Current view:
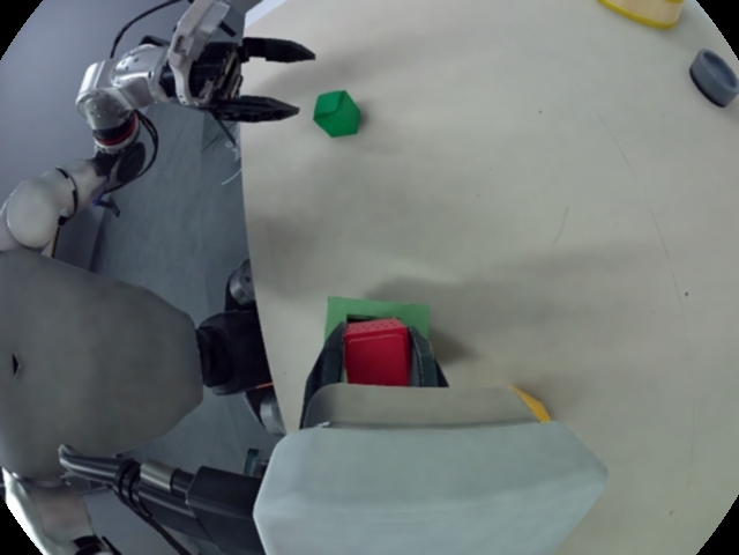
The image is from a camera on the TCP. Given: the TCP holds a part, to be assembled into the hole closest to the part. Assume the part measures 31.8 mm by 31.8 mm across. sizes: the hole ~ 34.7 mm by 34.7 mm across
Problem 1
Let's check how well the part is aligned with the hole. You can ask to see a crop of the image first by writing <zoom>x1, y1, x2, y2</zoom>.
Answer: <zoom>300, 280, 430, 410</zoom>
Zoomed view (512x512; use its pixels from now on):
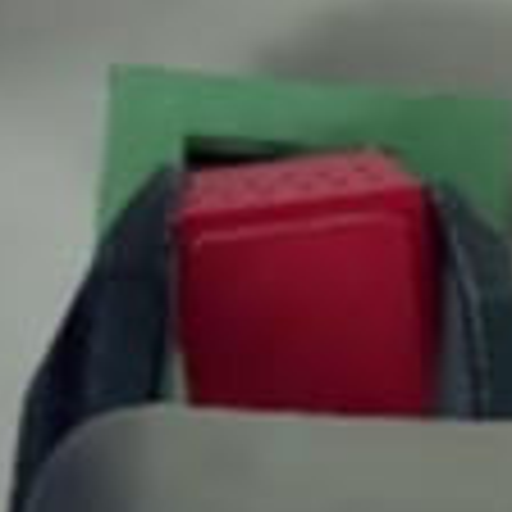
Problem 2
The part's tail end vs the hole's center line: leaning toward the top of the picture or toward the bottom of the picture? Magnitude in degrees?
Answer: Down, 12°
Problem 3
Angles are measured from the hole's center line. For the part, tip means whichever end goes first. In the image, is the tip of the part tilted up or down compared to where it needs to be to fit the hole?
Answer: up
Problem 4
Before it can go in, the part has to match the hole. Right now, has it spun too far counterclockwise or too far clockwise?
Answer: counterclockwise
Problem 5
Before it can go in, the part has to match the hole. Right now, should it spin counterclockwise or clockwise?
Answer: clockwise
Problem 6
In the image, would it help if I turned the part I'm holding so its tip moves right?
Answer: No
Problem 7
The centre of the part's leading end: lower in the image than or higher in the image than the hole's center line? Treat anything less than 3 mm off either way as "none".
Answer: none
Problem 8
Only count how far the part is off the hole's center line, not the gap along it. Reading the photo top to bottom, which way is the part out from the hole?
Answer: Toward the bottom
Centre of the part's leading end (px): [291, 261]
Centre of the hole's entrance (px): [285, 248]
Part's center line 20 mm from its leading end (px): [298, 291]
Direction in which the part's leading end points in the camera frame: [-0.04, 0.02, 1.00]
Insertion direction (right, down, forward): [-0.10, 0.23, 0.97]
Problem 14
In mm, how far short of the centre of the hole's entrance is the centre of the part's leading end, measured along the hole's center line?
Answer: Unclear when looking along the axis: roughly 0 to 19 mm. A look from the side would help.
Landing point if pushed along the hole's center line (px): [287, 261]
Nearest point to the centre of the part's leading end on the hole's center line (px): [288, 248]
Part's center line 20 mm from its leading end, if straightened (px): [308, 261]
